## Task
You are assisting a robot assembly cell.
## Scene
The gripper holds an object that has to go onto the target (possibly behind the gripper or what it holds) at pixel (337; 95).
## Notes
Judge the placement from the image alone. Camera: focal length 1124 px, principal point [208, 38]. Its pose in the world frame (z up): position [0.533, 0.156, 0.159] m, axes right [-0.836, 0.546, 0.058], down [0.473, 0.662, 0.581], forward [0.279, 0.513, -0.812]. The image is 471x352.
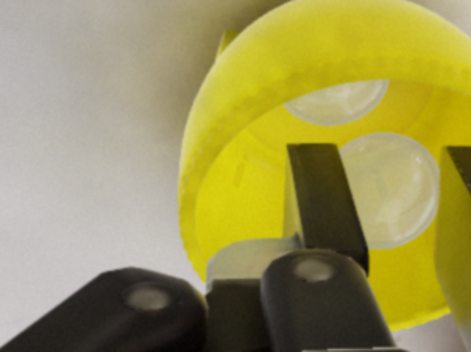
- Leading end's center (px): [377, 182]
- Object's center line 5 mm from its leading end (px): [382, 201]
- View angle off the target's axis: 40°
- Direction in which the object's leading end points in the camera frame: [-0.02, -0.45, 0.89]
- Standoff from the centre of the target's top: 22.6 mm
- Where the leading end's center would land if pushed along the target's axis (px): [353, 92]
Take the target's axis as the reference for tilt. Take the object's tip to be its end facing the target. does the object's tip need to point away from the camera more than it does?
no
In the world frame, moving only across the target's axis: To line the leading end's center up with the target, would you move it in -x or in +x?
+x
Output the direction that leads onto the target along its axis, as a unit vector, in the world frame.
[0.00, 0.00, -1.00]
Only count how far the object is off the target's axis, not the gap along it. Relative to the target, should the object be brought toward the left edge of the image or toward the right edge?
It should be brought toward the left edge.
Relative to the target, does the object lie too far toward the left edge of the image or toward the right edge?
It lies too far toward the right edge.
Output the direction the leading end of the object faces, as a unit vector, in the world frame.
[0.06, 0.15, -0.99]
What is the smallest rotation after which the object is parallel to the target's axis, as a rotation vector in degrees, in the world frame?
[-9, 3, 0]
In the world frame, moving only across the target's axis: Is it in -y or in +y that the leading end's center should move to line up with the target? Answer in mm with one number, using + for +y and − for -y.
-1.0
